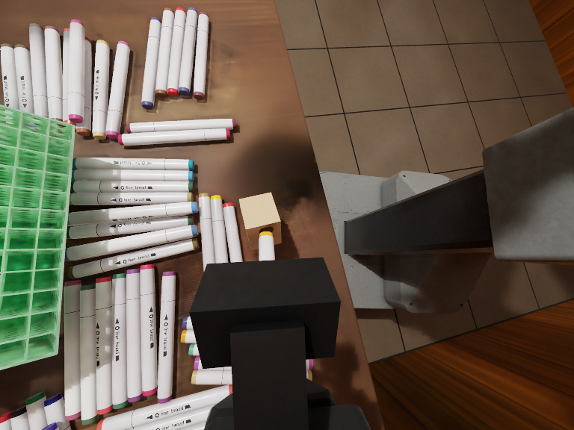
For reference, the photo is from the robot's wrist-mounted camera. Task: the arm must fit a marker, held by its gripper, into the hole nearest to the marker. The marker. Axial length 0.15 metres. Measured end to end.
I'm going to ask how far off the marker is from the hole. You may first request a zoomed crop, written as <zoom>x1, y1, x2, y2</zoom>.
<zoom>210, 180, 310, 280</zoom>
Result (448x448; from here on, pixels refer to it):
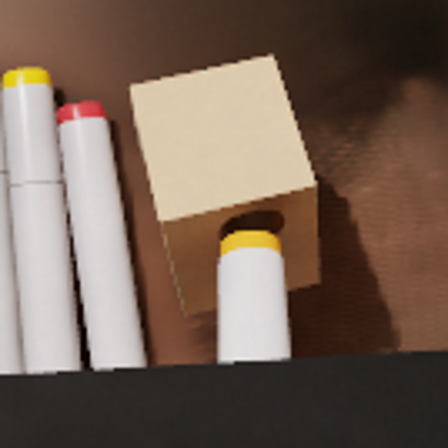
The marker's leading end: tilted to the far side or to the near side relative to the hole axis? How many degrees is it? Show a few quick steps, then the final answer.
Leading end at (250, 243)
20 mm back along its center line: (253, 316)
If it were straight, that would be at (270, 314)
The difference has a component of 1.3 px to the near side
At about 2.03 px/mm, that's 1.3 / 2.03 = 0.6 mm
Its tail end leans asin(0.6 / 20) = 2° that way, so its leading end points to the far side
Answer: far side, 2°
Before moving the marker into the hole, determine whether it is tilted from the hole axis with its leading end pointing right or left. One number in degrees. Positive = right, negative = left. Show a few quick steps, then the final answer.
Leading end at (250, 243)
20 mm back along its center line: (253, 316)
If it were straight, that would be at (270, 314)
The difference has a component of 16.7 px left
At about 4.36 px/mm, that's 16.7 / 4.36 = 3.8 mm
Its tail end leans asin(3.8 / 20) = 11° that way, so its leading end points right
Answer: +11
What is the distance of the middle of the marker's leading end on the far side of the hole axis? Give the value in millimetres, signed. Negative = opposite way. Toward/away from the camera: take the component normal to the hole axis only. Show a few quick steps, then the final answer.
Leading end at (250, 243), hole at (252, 228)
Gap along the axis ≈ 6.6 mm
Pushed straight in, it lands at (244, 221)
Its miss has a component of 8.6 px to the near side
Scale that way ≈ 2.18 px/mm
Offset = 8.6 / 2.18 = 3.9 mm
Answer: -3.9
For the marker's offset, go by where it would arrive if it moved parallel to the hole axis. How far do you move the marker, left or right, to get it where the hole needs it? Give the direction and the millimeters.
1.4 mm right
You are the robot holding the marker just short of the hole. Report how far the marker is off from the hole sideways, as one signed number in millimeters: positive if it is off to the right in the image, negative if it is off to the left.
-1.4 mm
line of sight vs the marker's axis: 57°
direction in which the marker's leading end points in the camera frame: [-0.09, -0.79, 0.60]
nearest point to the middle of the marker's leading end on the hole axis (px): (258, 249)
